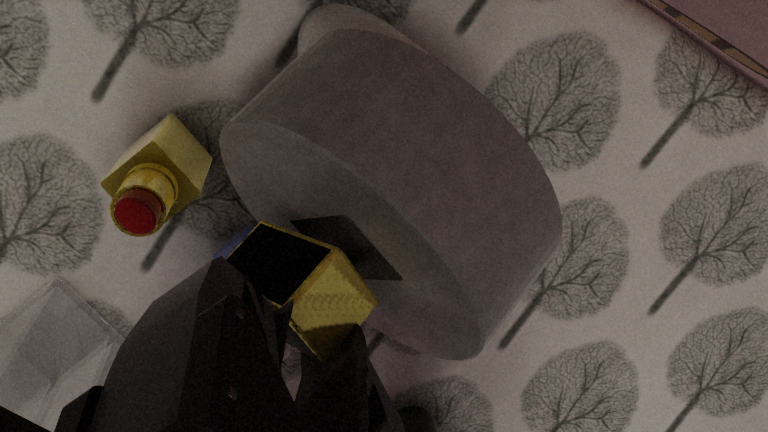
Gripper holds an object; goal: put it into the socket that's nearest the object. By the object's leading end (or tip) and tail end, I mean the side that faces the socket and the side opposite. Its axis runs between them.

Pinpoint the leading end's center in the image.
[320, 258]
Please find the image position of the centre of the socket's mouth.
[343, 249]
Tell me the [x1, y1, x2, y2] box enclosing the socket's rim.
[289, 214, 405, 280]
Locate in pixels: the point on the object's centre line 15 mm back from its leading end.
[283, 301]
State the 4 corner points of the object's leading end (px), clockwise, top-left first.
[263, 218], [341, 246], [382, 301], [303, 268]
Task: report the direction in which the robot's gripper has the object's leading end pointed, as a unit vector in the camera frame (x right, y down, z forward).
[0.61, -0.71, 0.35]
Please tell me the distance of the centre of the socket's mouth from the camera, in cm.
21.3 cm
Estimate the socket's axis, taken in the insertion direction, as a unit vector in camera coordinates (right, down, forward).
[0.61, -0.69, 0.38]
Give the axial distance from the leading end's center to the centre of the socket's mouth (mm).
5.2 mm
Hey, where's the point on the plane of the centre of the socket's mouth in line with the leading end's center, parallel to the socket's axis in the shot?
[333, 244]
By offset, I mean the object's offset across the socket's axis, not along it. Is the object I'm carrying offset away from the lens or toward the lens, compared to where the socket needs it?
It's offset away from the lens.
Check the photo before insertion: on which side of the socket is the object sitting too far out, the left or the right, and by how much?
The left, 2.8 mm
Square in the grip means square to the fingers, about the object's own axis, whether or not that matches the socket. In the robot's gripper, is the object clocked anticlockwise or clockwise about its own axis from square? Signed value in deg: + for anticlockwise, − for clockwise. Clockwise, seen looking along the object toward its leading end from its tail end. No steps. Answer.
-10
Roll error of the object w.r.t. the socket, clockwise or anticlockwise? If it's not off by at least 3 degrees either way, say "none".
Clockwise
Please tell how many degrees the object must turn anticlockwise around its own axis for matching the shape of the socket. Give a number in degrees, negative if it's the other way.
19
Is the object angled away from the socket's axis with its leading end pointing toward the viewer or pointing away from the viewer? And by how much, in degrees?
Toward, 1 degree
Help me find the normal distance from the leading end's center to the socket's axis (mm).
3.8 mm
